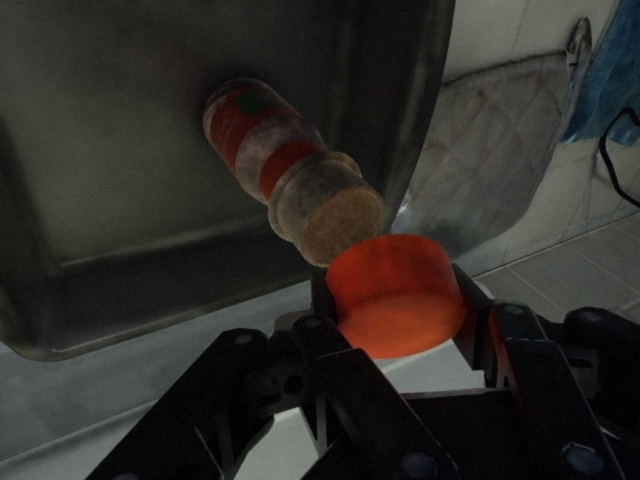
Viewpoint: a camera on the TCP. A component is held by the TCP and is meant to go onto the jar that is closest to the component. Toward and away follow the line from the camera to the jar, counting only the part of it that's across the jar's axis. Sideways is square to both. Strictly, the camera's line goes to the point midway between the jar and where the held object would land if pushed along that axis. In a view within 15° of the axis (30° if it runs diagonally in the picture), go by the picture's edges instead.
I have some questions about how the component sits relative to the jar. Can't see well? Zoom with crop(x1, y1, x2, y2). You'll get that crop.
crop(240, 130, 490, 380)
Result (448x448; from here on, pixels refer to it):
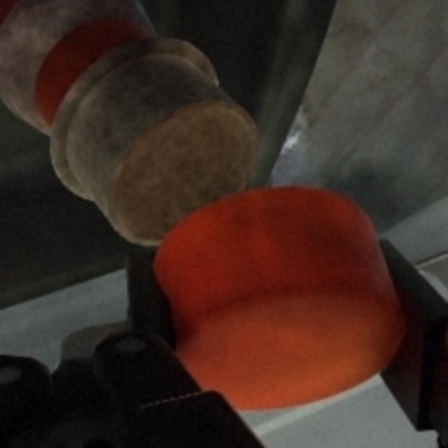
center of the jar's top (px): [186, 177]
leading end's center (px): [262, 257]
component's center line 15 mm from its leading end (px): [277, 323]
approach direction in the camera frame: [-0.49, -0.57, 0.66]
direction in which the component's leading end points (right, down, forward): [-0.10, -0.77, 0.63]
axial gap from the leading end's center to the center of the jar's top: 2.81 cm
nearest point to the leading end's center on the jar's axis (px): [262, 256]
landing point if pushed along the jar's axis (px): [187, 177]

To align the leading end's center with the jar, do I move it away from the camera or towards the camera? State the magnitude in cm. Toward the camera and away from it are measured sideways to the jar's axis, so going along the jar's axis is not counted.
0.02 cm towards

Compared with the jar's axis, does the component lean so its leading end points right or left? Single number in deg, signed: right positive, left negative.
25

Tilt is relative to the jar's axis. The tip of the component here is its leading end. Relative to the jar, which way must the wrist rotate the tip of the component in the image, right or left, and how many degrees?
Left, 25 degrees
